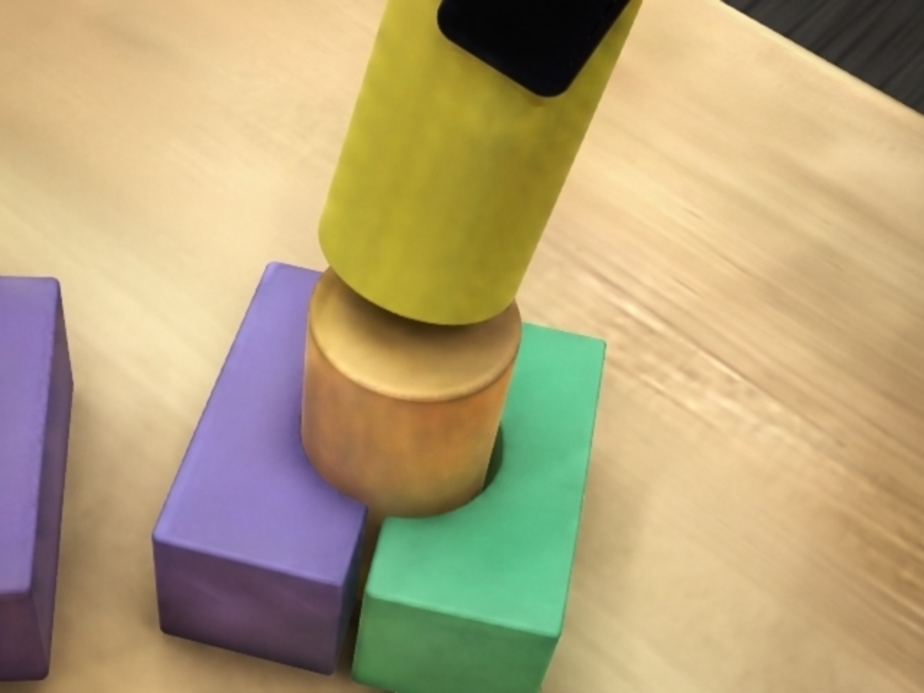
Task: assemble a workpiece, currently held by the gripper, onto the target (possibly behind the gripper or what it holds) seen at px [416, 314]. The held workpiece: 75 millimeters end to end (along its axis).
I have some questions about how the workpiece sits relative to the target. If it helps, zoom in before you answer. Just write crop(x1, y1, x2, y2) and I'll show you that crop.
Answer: crop(130, 0, 690, 560)
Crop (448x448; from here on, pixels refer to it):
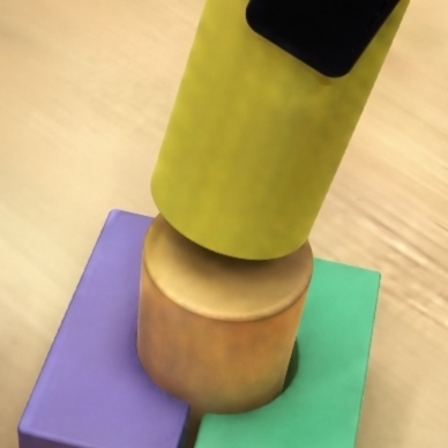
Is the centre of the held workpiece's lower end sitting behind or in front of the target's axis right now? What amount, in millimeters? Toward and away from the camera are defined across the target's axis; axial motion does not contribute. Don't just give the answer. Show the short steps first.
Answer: Leading end at (230, 204), target at (229, 251)
Gap along the axis ≈ 7.2 mm
Pushed straight on, it lands at (227, 225)
Its miss has a component of 25.4 px away from the viewer
Scale that way ≈ 3.25 px/mm
Offset = 25.4 / 3.25 = 7.8 mm
=> behind, 7.8 mm
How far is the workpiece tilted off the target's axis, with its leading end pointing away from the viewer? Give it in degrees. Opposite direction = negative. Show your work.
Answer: If it were straight, the workpiece would be seen about 43° from end-on
It's seen about 54° from end-on
Its back end leans 54 - 43 = 11° away from the viewer, so its leading end points toward the viewer
=> -11
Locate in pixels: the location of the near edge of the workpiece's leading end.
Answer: (225, 257)
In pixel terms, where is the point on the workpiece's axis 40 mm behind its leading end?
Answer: (286, 56)
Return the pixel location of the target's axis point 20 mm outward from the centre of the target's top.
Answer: (238, 191)
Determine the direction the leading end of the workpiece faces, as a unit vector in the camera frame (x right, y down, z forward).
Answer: [-0.31, 0.72, 0.62]
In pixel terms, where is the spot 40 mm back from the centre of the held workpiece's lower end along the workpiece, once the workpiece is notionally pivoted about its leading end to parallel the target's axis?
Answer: (251, 70)
